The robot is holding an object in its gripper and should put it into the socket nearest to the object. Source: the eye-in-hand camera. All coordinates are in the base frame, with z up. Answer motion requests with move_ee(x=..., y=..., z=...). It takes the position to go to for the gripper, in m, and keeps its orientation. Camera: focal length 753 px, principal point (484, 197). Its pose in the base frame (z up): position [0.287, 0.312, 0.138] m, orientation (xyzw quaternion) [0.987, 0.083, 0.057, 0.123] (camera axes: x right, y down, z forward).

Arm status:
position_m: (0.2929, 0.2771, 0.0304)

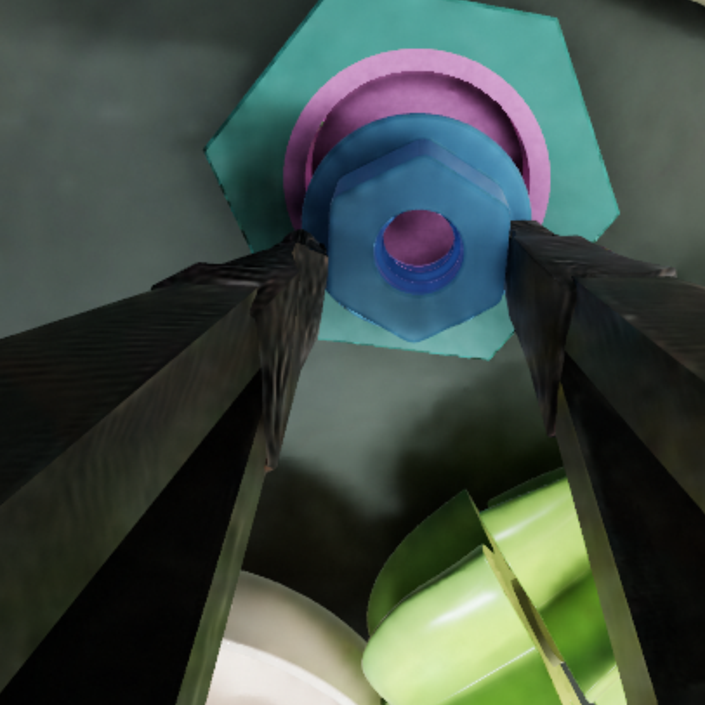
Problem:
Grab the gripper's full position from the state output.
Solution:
(0.2929, 0.2771, 0.0304)
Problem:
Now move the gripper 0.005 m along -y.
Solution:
move_ee(x=0.2929, y=0.2721, z=0.0304)
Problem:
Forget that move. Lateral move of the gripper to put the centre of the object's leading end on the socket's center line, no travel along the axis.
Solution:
move_ee(x=0.2923, y=0.2817, z=0.0304)
